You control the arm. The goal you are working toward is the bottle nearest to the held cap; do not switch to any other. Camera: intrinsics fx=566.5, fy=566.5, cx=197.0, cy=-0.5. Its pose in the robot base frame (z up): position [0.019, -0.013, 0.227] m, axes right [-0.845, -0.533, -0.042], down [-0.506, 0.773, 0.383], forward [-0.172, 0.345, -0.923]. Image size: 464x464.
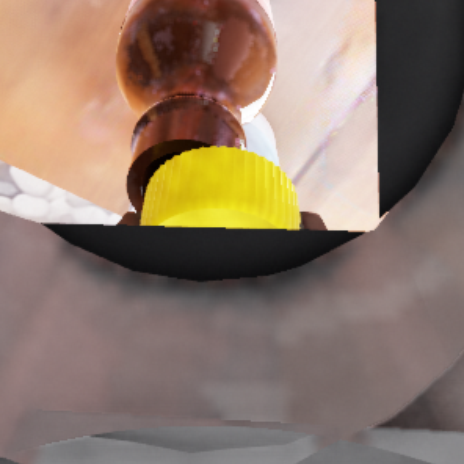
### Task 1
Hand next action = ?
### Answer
Swing the held cap's rear end 5.8° toward the camera, pivoting on its leading end. Shift the held cap 7.6 mm left. Then slide it straight on.
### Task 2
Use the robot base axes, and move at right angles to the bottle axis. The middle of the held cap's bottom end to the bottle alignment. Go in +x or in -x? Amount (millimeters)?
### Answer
6.4 mm +x
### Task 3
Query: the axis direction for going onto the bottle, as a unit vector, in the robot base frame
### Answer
[0.00, 0.00, -1.00]
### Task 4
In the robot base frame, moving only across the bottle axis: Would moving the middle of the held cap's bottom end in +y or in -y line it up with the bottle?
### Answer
+y
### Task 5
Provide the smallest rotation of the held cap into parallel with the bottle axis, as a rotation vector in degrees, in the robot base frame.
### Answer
[6, 2, 0]
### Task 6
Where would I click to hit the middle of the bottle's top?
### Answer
[185, 188]
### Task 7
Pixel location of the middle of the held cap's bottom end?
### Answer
[221, 203]
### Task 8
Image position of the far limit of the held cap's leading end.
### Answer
[217, 254]
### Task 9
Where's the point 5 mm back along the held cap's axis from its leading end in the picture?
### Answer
[220, 223]
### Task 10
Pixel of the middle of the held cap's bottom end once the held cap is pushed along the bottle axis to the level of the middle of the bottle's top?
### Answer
[221, 188]
